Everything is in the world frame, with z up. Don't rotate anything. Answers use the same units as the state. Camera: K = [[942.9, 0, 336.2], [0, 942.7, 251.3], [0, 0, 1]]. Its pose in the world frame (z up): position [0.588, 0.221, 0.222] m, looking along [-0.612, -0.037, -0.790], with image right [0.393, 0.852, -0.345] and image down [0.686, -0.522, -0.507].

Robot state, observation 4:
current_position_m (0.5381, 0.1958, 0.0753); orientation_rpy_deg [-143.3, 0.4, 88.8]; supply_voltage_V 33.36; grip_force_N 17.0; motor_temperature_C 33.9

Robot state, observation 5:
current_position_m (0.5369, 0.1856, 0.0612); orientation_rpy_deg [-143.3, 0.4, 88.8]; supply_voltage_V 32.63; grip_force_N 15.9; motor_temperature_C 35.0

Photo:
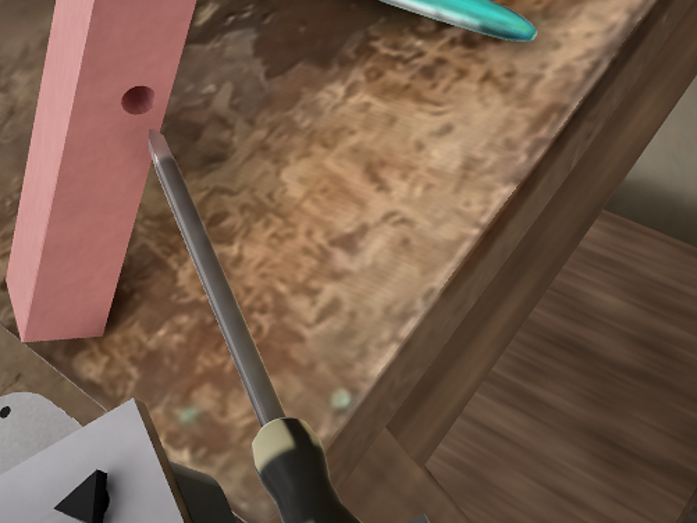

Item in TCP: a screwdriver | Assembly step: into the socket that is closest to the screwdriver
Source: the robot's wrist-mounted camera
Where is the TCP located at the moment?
(0.5369, 0.1856, 0.0612)

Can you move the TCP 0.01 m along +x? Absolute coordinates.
(0.5469, 0.1856, 0.0612)

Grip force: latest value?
15.9 N

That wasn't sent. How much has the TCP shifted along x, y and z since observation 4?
(-0.0012, -0.0102, -0.0141)
